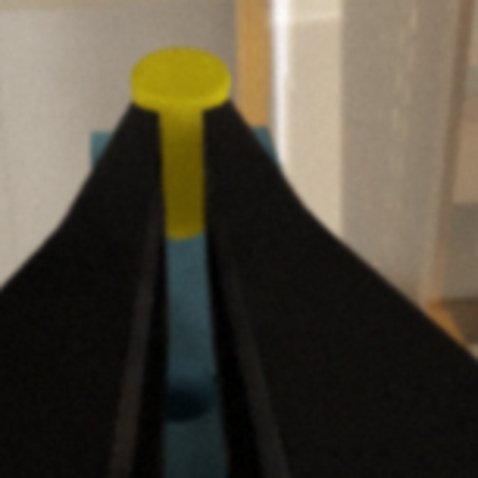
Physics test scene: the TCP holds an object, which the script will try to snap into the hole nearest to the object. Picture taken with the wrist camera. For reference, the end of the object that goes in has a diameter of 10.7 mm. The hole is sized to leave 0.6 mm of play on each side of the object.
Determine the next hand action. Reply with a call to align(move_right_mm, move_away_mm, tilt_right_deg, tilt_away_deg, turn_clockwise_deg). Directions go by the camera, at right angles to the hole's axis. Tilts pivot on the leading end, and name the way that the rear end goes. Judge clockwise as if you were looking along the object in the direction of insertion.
align(0.0, -0.5, 1, 8, 0)
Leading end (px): [179, 228]
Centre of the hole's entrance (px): [175, 387]
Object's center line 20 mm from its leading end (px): [180, 101]
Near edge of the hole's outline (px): [174, 423]
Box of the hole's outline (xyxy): [132, 355, 218, 423]
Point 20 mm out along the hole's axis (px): [178, 267]
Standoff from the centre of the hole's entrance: 26 mm
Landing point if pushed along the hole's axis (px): [175, 385]
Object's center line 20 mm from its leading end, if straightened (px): [182, 89]
